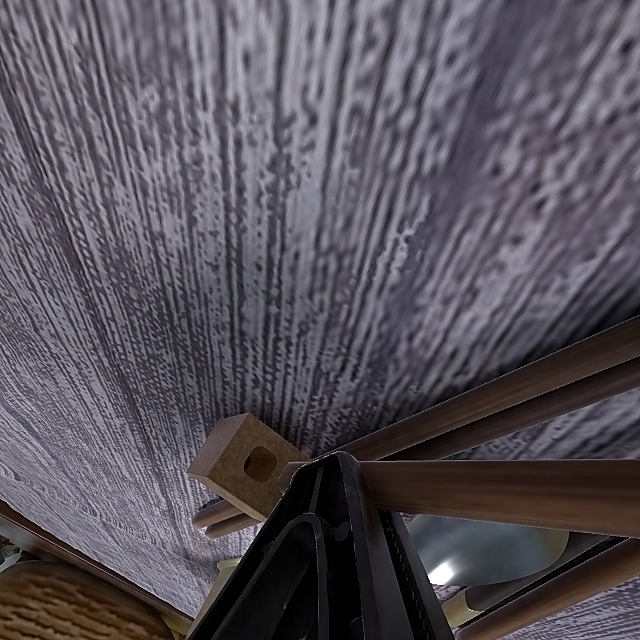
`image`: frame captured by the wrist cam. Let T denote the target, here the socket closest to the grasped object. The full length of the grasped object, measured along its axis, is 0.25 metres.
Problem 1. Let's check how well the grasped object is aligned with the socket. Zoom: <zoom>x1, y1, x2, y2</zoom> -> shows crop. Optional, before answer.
<zoom>200, 420, 320, 540</zoom>
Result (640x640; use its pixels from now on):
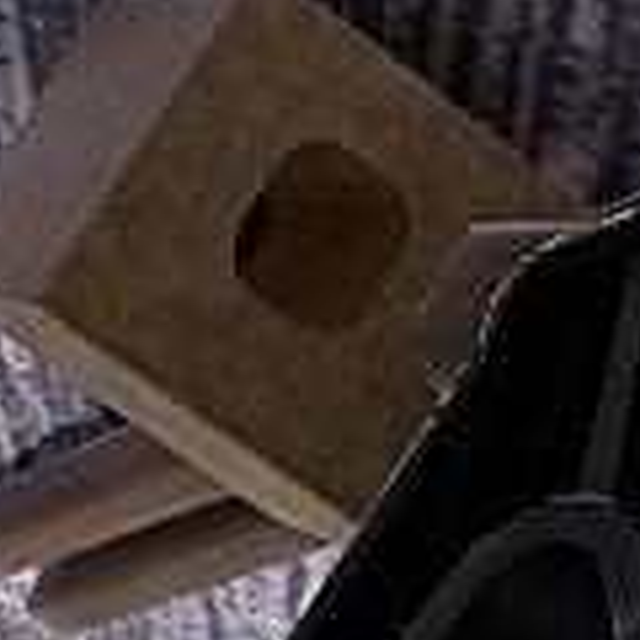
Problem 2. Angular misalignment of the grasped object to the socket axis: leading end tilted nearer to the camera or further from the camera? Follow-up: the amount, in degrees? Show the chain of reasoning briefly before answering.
If it were straight, the grasped object would be seen about 26° from end-on
It's seen about 37° from end-on
Its back end leans 37 - 26 = 11° further from the camera, so its leading end points nearer to the camera
Answer: nearer, 11 deg
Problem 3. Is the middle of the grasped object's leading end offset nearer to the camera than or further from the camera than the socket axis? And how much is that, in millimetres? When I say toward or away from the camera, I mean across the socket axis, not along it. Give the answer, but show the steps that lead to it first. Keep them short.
Leading end at (483, 324), socket at (324, 236)
Gap along the axis ≈ 20.9 mm
Pushed straight in, it lands at (309, 298)
Its miss has a component of 5.2 px nearer to the camera
Scale that way ≈ 18.15 px/mm
Offset = 5.2 / 18.15 = 0.3 mm
Answer: nearer, 0.3 mm
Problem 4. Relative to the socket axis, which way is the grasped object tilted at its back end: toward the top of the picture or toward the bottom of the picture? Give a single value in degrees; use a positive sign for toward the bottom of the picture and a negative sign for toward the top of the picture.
-3
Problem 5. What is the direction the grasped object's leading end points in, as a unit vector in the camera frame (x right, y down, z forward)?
[-0.66, 0.27, 0.71]
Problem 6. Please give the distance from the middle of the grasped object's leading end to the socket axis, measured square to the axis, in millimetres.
3.0 mm
